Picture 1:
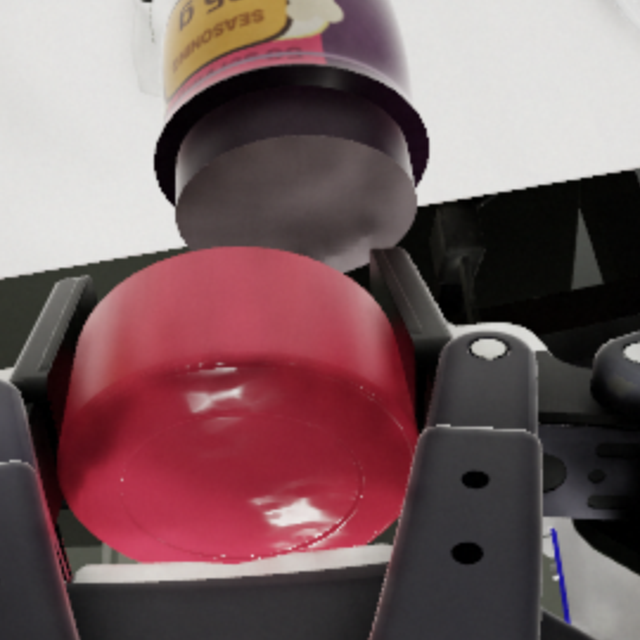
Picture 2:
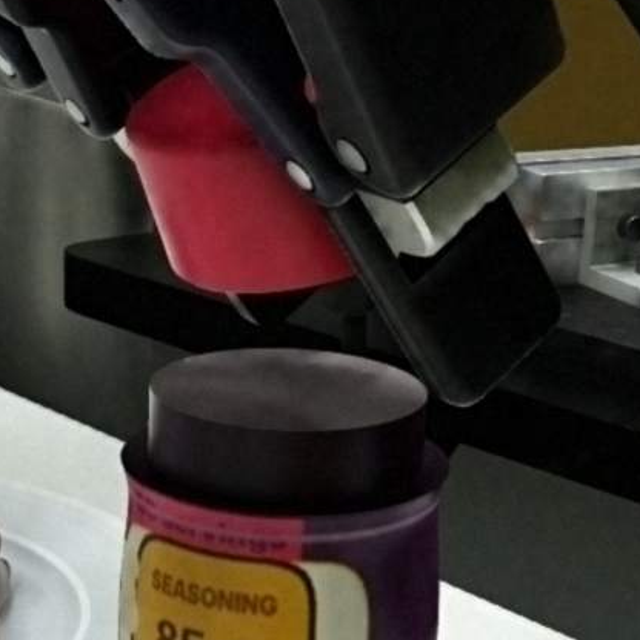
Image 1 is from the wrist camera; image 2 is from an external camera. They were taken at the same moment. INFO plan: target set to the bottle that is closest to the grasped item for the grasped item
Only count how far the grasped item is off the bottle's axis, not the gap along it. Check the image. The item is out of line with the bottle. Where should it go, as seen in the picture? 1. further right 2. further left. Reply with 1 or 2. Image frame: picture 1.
1

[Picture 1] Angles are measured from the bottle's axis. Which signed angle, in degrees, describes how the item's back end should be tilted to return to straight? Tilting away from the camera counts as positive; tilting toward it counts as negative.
+21°
